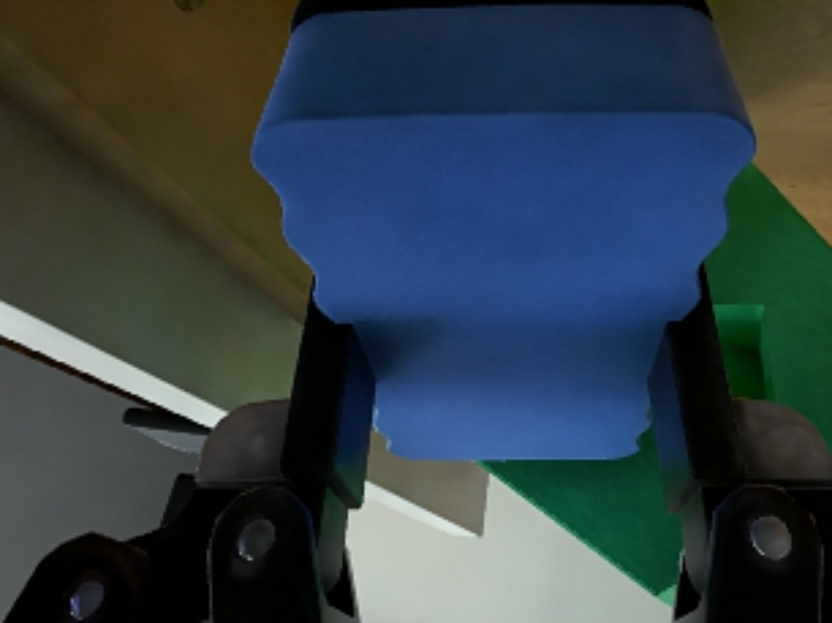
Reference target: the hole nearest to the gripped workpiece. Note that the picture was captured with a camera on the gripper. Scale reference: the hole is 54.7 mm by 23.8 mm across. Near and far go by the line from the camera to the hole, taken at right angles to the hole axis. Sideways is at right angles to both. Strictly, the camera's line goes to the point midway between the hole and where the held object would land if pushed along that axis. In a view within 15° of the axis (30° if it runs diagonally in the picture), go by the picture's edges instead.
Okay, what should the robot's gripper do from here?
Tilt the gripped workpiece's back end 15° left, pivoting on its leading end. Roll it 6° clockwise, as seen from its back end. Shift the gripped workpiece 34.7 mm right and 1.8 mm away from the camera. Then slide it straight in.
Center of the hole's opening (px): (650, 350)
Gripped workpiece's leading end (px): (512, 409)
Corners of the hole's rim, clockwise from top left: (544, 306), (764, 303), (775, 403), (538, 396)
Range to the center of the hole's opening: 18.3 cm
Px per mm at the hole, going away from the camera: 4.1
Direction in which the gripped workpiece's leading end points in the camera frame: [0.04, 0.63, 0.78]
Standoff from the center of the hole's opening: 16.7 mm
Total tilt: 15°
